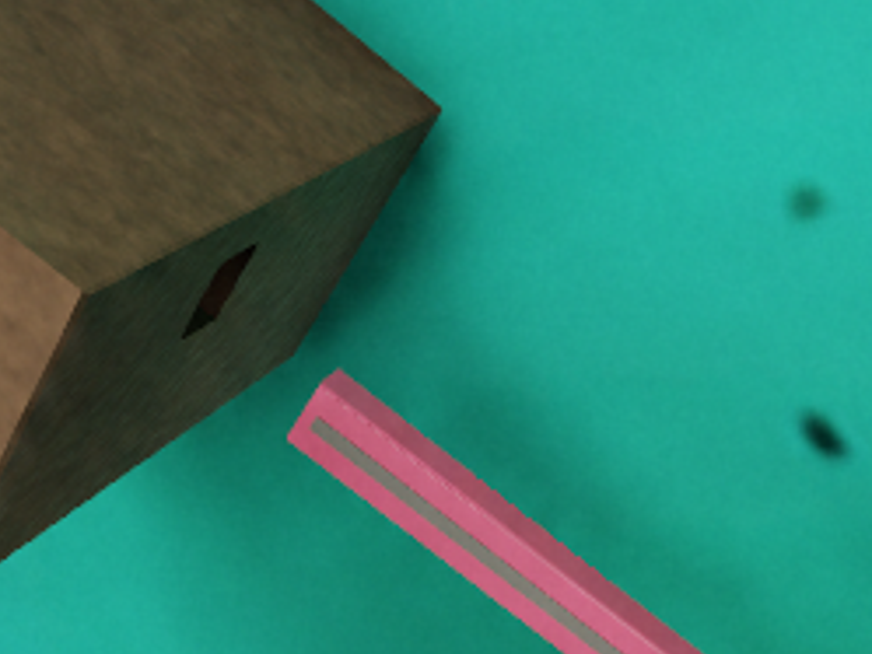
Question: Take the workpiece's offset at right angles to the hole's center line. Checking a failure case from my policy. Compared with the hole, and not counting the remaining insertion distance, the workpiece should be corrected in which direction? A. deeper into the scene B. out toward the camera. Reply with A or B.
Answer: A
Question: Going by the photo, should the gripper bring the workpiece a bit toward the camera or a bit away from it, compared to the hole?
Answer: A bit away from the camera, 3.6 mm.
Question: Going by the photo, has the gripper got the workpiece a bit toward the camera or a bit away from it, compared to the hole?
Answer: A bit toward the camera, 3.6 mm.
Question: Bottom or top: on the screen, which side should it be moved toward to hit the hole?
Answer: top
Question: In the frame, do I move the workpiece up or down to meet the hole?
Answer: up
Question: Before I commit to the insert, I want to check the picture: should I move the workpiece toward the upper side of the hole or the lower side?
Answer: Move it toward the upper side in the picture.
